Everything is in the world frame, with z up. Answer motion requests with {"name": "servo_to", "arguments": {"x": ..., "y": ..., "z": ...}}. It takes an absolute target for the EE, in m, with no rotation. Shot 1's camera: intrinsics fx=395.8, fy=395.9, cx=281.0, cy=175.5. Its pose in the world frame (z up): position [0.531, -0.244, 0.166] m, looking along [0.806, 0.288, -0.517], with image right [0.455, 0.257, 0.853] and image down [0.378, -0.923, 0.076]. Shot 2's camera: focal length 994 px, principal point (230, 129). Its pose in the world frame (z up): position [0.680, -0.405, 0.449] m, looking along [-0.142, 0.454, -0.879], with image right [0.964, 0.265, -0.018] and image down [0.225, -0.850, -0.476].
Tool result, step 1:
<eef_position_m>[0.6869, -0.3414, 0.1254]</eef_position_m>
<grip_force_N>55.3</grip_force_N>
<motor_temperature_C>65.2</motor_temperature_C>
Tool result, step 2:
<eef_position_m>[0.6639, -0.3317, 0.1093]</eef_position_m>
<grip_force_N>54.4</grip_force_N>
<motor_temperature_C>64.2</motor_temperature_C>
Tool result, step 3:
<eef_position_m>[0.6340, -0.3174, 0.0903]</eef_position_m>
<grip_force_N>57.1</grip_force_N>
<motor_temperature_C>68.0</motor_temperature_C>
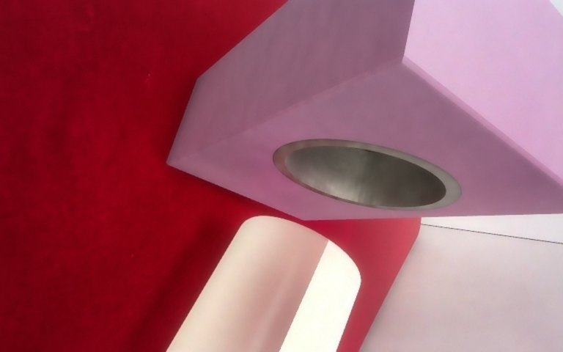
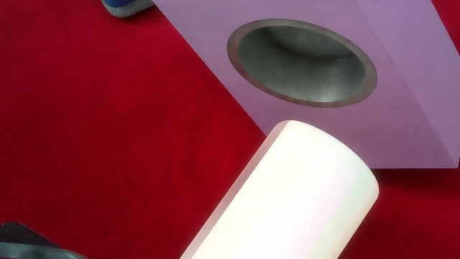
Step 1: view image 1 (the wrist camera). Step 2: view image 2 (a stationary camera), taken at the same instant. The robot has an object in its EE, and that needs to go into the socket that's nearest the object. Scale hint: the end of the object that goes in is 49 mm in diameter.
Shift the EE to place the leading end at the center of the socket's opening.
{"name": "servo_to", "arguments": {"x": 0.6164, "y": -0.2928, "z": 0.1145}}
